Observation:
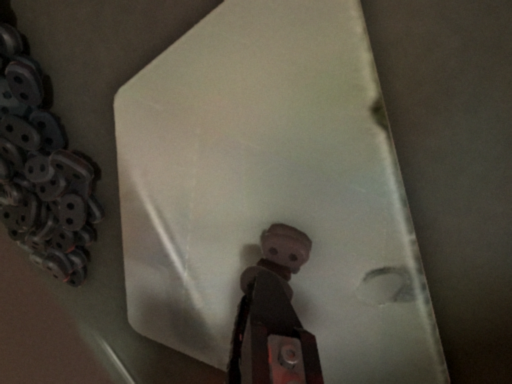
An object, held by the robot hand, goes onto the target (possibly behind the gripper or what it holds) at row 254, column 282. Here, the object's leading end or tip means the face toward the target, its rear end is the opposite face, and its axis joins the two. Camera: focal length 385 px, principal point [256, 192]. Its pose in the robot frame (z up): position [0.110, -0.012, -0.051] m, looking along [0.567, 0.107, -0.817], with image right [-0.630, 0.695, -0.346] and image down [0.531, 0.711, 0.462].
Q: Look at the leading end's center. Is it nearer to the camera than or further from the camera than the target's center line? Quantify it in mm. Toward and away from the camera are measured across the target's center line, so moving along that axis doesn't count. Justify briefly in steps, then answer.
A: Leading end at [269, 282], target at [282, 254]
Gap along the axis ≈ 18.6 mm
Pushed straight on, it lands at [283, 254]
Its miss has a component of 0.2 px further from the camera
Scale that way ≈ 1.74 px/mm
Offset = 0.2 / 1.74 = 0.1 mm
Answer: 0.1 mm further
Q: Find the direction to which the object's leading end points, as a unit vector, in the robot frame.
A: [-0.03, 0.11, -0.99]
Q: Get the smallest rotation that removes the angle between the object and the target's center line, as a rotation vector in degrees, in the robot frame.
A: [-6, -2, 0]
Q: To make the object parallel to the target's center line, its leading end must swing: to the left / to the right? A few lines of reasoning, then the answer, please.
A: Leading end at [269, 282]
10 mm back along its center line: [258, 298]
If it were straight, that would be at [261, 300]
The difference has a component of 3.0 px to the left
At about 2.69 px/mm, that's 3.0 / 2.69 = 1.1 mm
Its rear end leans asin(1.1 / 10) = 6° that way, so its leading end points to the right
Answer: left
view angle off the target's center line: 41°
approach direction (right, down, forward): [0.35, -0.46, 0.82]
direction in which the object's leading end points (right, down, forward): [0.44, -0.40, 0.81]
